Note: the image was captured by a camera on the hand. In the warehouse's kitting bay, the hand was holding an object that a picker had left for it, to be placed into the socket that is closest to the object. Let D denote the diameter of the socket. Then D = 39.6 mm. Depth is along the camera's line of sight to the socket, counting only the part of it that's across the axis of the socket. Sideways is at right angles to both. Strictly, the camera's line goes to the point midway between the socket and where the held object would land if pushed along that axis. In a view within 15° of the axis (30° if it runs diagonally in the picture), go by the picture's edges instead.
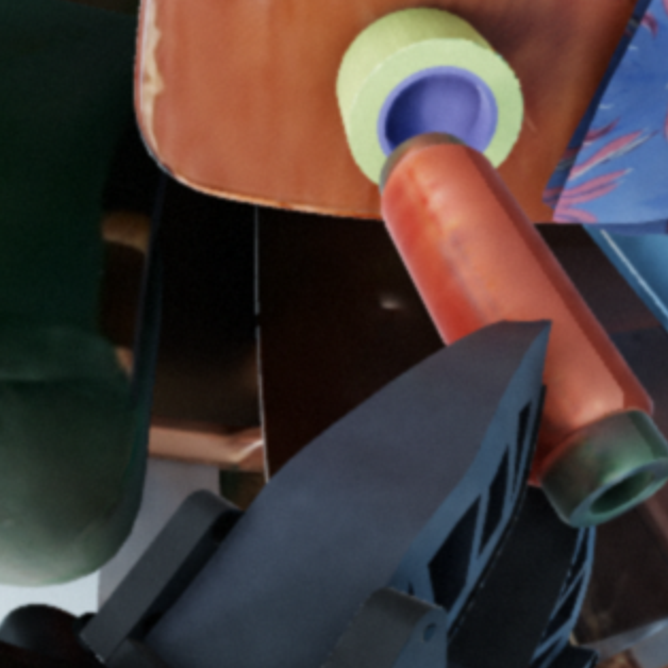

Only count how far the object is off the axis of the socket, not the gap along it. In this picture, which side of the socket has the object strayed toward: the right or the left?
It has strayed toward the left.

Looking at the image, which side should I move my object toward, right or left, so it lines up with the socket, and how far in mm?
Right, 11.0 mm

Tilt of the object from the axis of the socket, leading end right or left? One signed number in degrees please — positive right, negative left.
-4

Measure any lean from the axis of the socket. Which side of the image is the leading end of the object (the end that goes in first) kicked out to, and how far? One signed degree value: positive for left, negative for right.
4°
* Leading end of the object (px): x=428, y=176
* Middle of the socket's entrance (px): x=438, y=124
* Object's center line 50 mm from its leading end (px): x=490, y=277
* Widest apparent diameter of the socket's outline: 109 px
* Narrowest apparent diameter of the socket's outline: 94 px
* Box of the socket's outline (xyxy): [384, 73, 490, 171]
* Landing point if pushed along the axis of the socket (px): x=408, y=132
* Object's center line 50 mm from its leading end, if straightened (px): x=478, y=283
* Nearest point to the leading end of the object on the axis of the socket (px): x=463, y=167
